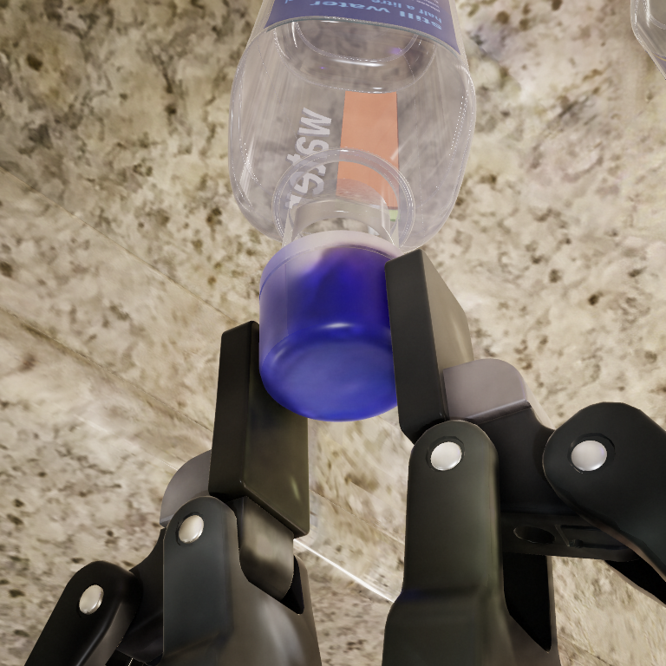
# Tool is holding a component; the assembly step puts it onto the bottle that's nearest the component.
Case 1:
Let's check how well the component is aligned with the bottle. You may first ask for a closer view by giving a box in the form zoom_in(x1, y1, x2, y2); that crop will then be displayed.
zoom_in(200, 110, 490, 400)
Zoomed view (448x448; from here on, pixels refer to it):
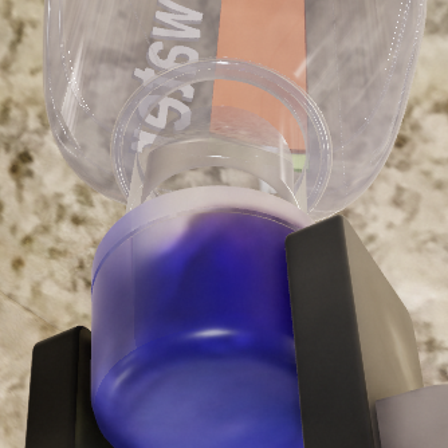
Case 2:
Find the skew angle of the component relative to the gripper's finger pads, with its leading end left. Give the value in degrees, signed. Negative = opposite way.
0
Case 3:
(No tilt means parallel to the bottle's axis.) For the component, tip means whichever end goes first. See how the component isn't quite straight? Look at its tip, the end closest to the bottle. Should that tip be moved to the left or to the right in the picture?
Right
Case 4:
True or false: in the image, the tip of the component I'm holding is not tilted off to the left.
False
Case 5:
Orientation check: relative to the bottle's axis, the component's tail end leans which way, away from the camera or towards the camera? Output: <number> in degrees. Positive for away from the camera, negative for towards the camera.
9
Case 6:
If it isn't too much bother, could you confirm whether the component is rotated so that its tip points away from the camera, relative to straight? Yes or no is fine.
No
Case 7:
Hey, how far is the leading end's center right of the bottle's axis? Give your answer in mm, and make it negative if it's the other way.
0.1
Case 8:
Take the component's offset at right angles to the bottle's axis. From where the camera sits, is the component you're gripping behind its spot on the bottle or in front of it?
In front
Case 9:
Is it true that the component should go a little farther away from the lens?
Yes
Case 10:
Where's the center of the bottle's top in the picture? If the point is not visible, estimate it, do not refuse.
[215, 233]
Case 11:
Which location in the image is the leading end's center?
[212, 274]
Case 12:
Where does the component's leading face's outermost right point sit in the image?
[332, 274]
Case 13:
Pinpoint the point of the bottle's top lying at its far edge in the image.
[209, 305]
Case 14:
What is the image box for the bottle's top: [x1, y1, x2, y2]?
[125, 155, 305, 304]
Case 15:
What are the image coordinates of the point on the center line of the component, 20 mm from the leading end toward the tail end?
[219, 398]
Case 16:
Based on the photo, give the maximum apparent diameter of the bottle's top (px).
181 px
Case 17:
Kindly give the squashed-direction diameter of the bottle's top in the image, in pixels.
149 px
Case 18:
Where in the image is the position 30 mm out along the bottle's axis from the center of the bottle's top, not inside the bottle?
[203, 380]
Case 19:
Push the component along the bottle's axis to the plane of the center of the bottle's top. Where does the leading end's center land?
[217, 216]
